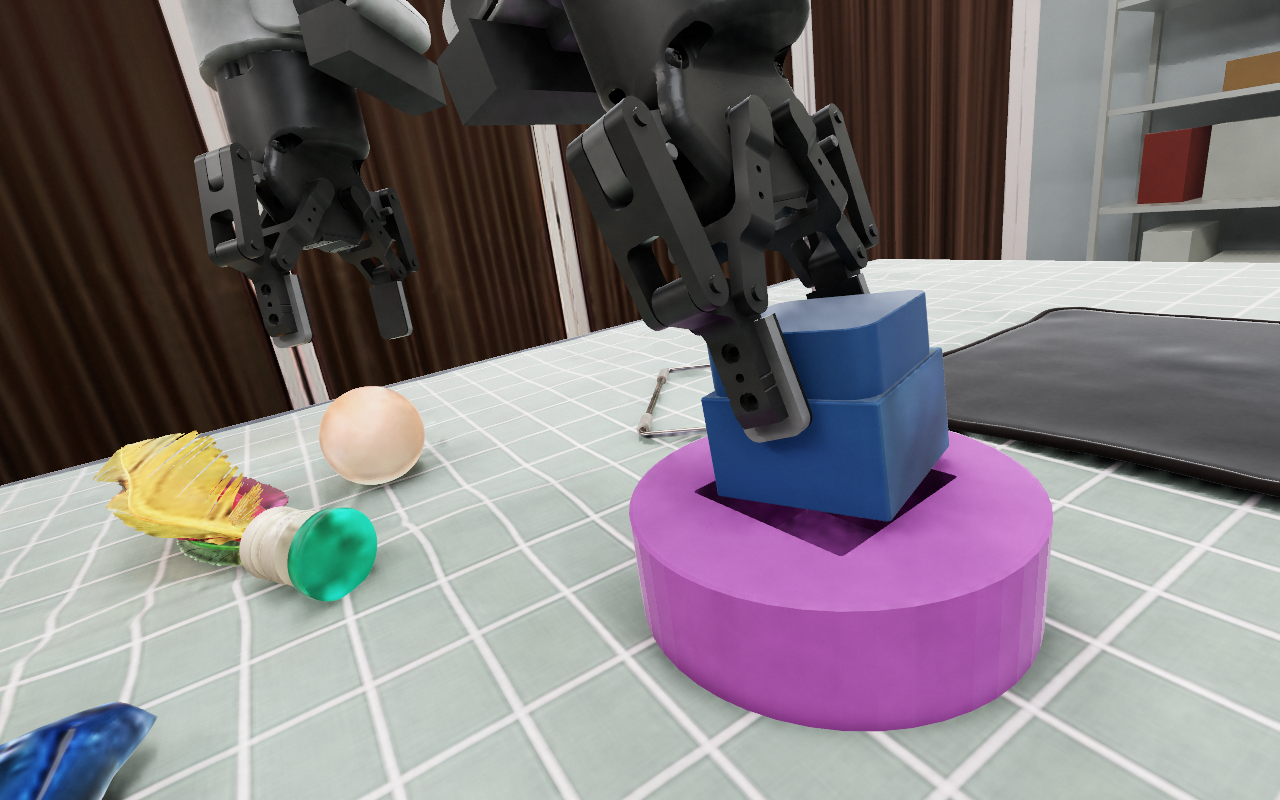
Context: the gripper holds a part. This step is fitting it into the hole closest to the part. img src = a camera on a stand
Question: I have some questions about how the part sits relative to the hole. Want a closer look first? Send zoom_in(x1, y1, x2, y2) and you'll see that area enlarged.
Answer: zoom_in(560, 150, 1080, 670)
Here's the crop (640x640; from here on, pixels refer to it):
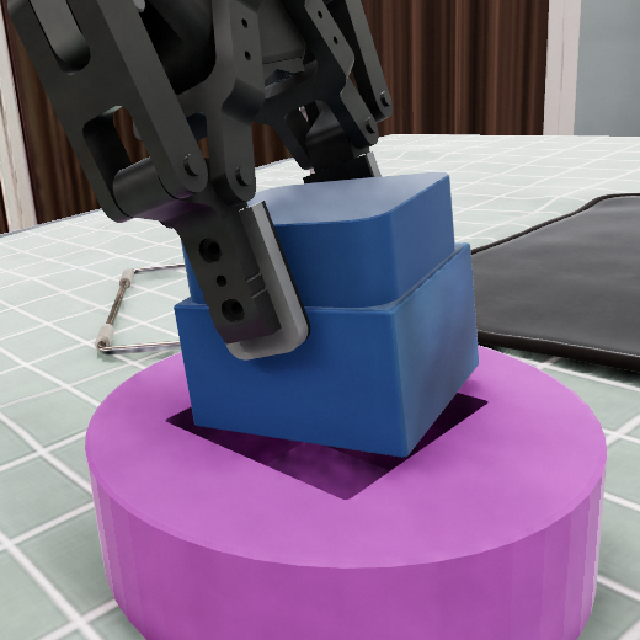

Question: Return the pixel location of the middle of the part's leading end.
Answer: (337, 394)

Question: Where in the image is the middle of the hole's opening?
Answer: (320, 411)

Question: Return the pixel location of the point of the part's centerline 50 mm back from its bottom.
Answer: (316, 233)

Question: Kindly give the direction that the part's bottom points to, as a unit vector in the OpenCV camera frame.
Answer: [0.20, 0.95, 0.25]

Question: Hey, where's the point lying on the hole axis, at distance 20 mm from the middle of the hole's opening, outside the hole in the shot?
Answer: (317, 349)

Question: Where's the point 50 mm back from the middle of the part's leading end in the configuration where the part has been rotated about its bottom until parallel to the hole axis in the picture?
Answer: (330, 233)

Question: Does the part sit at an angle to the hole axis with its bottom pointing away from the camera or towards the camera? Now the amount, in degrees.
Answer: Towards, 2 degrees

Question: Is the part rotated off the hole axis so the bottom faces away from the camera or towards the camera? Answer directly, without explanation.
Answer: Towards

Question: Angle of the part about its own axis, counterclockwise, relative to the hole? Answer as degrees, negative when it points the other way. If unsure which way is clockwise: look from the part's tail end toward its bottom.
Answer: 13

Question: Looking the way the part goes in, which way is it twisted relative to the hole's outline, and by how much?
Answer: Counterclockwise, 13°

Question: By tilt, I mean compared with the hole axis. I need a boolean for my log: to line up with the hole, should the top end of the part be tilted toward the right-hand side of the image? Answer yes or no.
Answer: yes

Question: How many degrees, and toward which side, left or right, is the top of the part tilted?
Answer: 4 degrees, left

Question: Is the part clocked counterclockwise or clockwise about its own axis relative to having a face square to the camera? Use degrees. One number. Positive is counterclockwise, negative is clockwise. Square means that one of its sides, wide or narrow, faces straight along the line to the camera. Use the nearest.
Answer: -26

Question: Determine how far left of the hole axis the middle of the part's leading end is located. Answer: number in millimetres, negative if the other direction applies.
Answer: -5

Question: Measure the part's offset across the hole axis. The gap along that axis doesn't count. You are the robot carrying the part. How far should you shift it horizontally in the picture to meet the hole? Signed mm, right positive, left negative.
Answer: -5 mm

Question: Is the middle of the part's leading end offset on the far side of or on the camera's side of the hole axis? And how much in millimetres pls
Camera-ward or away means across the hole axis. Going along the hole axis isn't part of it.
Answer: Far side, 5 mm

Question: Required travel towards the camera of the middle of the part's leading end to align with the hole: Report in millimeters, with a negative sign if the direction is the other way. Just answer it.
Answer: 5
